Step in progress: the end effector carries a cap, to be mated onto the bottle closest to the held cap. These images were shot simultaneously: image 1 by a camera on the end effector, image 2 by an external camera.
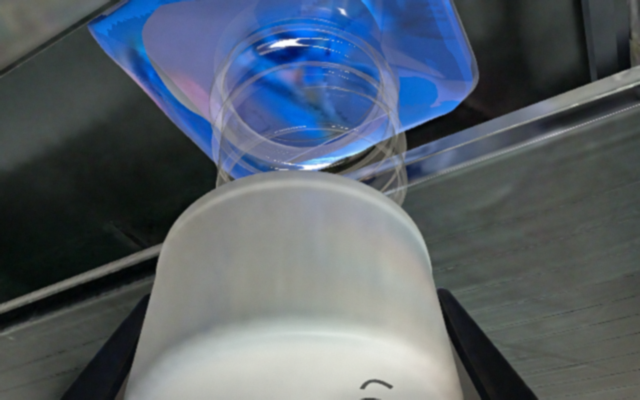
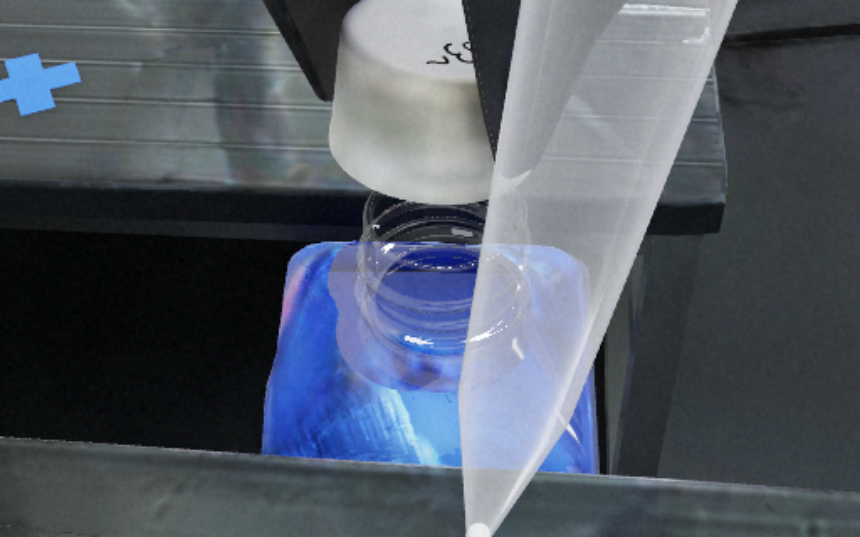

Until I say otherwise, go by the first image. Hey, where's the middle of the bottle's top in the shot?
[312, 198]
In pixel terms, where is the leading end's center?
[295, 280]
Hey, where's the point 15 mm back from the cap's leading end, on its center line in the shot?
[295, 363]
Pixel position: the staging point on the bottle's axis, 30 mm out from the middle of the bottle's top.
[317, 362]
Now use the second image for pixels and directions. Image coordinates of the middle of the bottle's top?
[445, 210]
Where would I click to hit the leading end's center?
[431, 146]
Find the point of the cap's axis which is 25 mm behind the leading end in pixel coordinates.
[444, 32]
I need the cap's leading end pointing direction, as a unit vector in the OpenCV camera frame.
[-0.10, 0.79, 0.61]
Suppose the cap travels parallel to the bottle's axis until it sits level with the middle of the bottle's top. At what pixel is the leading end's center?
[432, 206]
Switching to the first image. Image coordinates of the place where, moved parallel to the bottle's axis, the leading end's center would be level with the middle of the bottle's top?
[295, 200]
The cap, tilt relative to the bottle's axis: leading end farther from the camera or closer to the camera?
Farther
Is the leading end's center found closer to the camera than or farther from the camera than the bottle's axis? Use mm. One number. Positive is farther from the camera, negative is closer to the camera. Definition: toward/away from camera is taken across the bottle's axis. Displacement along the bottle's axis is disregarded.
0
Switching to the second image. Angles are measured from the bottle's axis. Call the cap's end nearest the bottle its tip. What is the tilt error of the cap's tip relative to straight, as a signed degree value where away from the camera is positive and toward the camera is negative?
-10°
